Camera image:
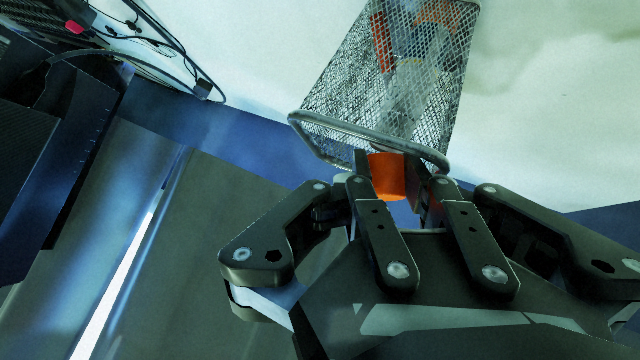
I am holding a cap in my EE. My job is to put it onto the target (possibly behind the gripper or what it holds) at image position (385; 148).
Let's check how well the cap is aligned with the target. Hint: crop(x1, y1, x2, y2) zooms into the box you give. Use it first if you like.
crop(330, 120, 430, 220)
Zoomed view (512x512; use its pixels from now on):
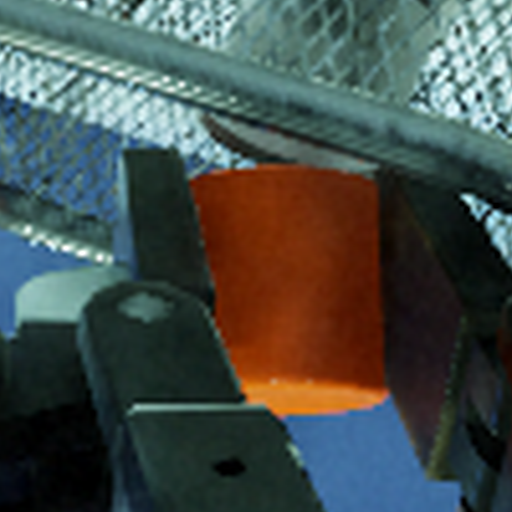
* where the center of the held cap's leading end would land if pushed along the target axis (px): (284, 153)
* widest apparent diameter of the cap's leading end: 227 px
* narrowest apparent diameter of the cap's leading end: 62 px
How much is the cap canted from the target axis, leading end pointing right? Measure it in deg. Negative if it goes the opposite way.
-22
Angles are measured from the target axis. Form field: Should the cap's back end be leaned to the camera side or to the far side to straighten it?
The back end should be leaned 2° to the far side.
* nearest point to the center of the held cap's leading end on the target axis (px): (266, 193)
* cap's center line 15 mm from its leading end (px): (269, 318)
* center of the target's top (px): (285, 147)
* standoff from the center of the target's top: 6 mm
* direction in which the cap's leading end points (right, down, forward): [0.02, -0.98, 0.21]
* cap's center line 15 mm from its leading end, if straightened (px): (221, 310)
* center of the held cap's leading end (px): (266, 198)
